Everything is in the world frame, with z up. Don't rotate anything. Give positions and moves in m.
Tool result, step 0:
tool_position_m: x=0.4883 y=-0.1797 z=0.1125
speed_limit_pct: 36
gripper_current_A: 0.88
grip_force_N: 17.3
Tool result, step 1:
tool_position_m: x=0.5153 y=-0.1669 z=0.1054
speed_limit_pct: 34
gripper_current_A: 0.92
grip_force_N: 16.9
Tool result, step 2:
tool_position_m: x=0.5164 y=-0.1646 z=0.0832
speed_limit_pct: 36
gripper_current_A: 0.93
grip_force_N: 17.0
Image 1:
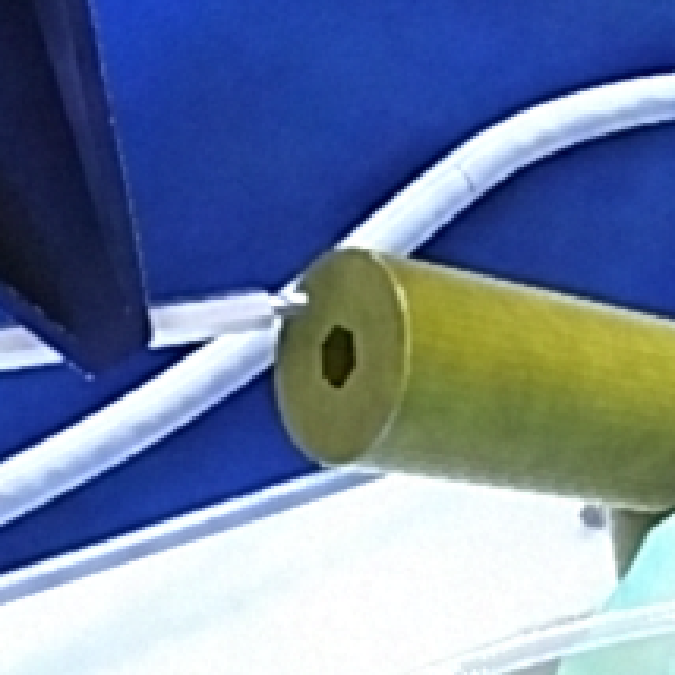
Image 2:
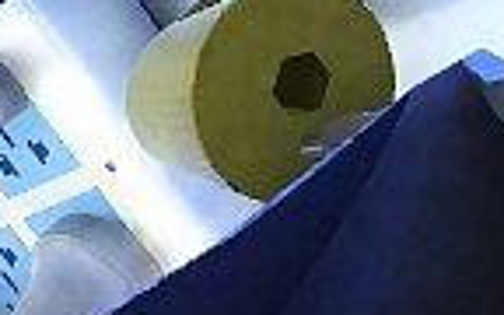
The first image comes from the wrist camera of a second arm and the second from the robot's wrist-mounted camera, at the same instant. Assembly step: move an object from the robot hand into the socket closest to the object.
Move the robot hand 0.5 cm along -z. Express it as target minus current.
x=0.0000 y=0.0000 z=-0.0050
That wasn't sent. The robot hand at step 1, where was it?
x=0.5153 y=-0.1669 z=0.1054
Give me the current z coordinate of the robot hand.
0.0832 m
